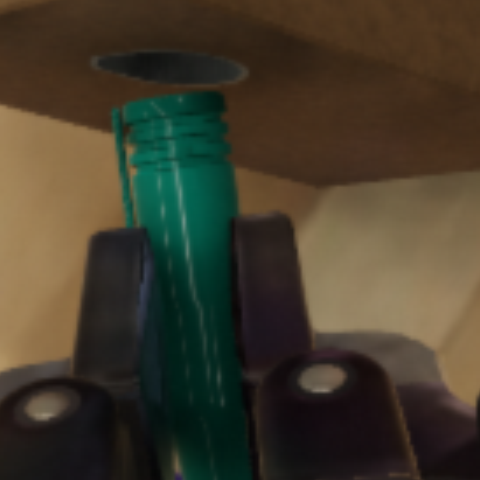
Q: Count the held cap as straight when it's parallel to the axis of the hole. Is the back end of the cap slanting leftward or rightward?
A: It slants rightward.
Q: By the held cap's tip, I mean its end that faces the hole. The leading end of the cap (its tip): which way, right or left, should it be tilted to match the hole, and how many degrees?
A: Right, 12°
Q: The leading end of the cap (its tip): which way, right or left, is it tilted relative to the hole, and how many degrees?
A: Left, 12°
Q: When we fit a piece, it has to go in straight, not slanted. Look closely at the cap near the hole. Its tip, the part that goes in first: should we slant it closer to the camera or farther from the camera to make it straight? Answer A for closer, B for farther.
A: B
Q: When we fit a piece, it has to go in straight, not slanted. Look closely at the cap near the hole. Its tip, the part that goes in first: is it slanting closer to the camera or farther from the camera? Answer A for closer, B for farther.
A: A
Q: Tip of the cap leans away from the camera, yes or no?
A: No
